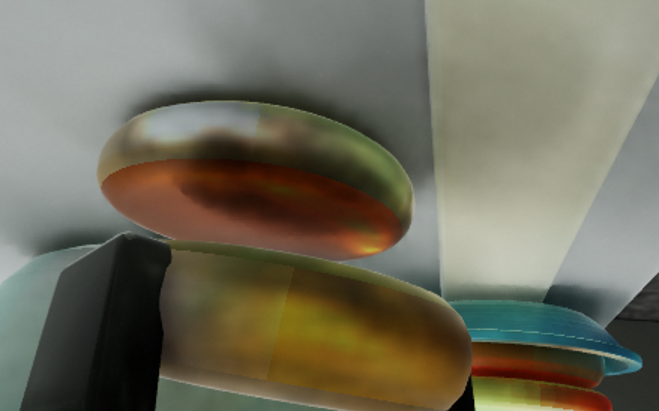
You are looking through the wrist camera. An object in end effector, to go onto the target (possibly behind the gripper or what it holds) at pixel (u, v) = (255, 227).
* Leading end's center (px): (302, 271)
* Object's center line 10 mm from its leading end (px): (289, 331)
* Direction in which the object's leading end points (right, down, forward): [0.18, -0.91, 0.38]
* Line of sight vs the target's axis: 74°
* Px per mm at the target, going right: 4.8
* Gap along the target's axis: 13.5 mm
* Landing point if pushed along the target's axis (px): (312, 197)

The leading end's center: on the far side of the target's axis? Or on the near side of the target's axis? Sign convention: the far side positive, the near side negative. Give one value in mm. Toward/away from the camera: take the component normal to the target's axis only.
-24.1

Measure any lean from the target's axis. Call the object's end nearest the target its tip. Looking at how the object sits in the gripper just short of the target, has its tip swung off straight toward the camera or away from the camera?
Its tip has swung 7° toward the camera.

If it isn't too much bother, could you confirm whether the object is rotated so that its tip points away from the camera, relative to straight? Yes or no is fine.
No
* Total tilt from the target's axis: 9°
